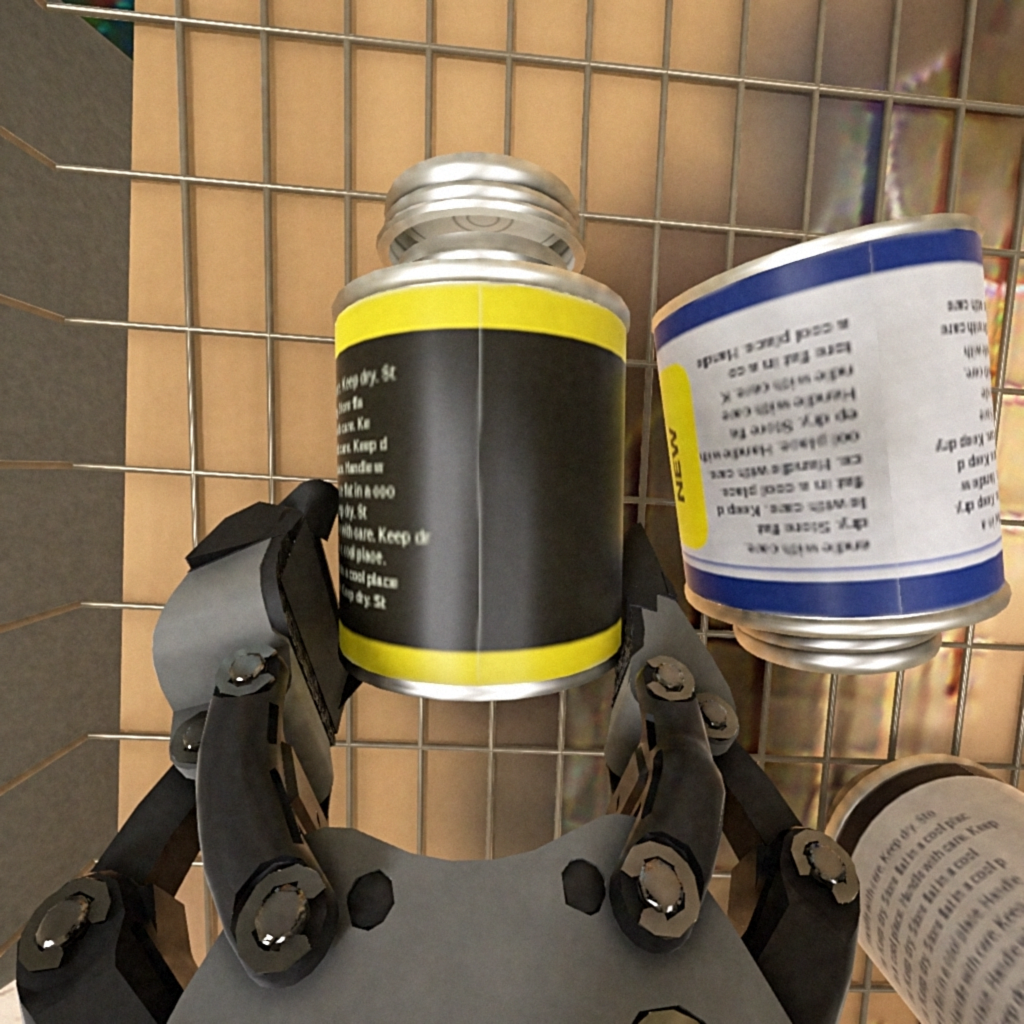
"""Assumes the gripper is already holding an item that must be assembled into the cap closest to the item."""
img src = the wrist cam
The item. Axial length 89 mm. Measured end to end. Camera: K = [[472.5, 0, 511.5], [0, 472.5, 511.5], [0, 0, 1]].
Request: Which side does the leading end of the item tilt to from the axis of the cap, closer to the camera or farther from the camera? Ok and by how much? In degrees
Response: 2° farther
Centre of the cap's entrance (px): [482, 264]
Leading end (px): [483, 276]
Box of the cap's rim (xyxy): [388, 214, 574, 298]
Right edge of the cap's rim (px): [573, 268]
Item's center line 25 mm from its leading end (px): [483, 382]
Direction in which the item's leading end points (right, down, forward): [0.00, -1.00, -0.05]
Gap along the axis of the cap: 2.8 mm
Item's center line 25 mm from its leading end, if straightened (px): [482, 383]
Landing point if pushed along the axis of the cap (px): [483, 264]
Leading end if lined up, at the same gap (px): [482, 276]
